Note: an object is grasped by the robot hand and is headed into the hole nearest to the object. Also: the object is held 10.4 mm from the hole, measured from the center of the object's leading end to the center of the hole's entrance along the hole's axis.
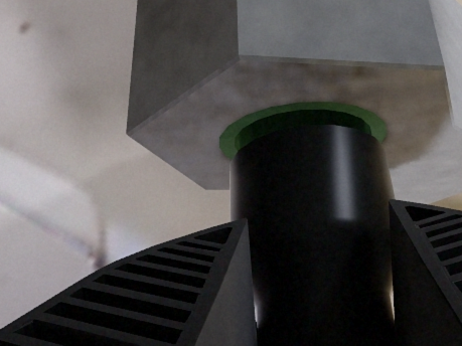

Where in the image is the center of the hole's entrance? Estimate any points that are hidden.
[303, 140]
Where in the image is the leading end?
[308, 166]
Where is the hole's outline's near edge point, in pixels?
[300, 109]
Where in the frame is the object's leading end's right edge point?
[386, 158]
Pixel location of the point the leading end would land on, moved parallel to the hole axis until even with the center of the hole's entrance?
[302, 110]
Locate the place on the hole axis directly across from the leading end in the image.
[307, 192]
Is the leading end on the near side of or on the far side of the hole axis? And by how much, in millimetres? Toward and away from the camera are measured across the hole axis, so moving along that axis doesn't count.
13.1 mm to the near side
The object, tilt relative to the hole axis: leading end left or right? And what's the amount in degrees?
1 deg left
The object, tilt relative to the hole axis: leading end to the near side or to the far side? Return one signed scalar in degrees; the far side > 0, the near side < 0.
6
